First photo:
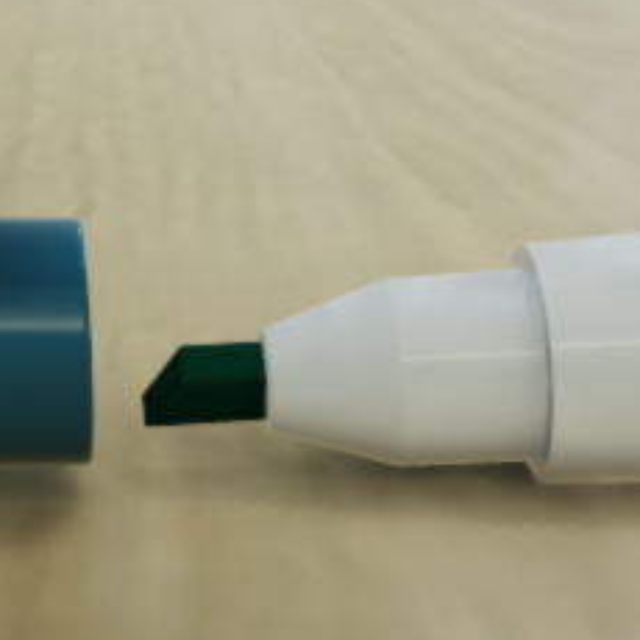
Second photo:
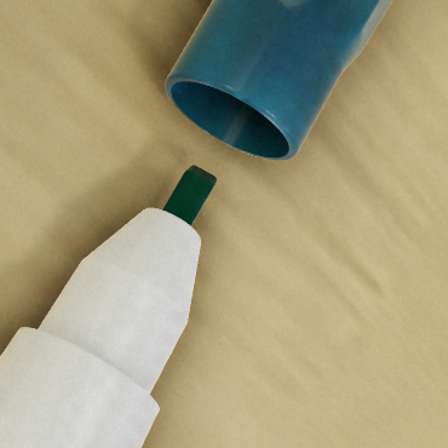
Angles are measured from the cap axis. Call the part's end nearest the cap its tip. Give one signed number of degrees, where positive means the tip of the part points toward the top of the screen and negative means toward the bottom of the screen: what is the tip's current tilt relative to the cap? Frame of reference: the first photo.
-2.4
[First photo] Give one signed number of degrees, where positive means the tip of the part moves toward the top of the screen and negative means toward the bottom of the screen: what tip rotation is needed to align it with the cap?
2.4
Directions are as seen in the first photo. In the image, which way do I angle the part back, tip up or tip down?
Tip up
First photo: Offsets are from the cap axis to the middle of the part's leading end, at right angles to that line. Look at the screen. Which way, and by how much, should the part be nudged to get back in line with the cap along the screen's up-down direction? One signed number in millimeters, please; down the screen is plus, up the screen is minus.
-3 mm
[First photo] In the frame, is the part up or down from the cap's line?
It's down from the line in the frame.
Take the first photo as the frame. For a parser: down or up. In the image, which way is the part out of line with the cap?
down
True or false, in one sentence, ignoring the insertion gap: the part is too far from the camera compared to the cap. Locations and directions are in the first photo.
True, it is too far from the camera.
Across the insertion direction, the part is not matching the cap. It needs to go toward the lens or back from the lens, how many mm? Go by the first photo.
Toward the lens, 5 mm.
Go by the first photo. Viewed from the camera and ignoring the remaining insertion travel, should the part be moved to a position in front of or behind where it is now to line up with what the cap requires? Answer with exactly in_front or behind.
in_front
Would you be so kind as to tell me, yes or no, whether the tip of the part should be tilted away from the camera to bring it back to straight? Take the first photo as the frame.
No
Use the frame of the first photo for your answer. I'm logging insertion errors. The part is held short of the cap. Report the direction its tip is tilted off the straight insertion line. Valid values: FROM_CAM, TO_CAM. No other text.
FROM_CAM
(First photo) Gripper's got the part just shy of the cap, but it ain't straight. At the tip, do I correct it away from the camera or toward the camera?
Toward
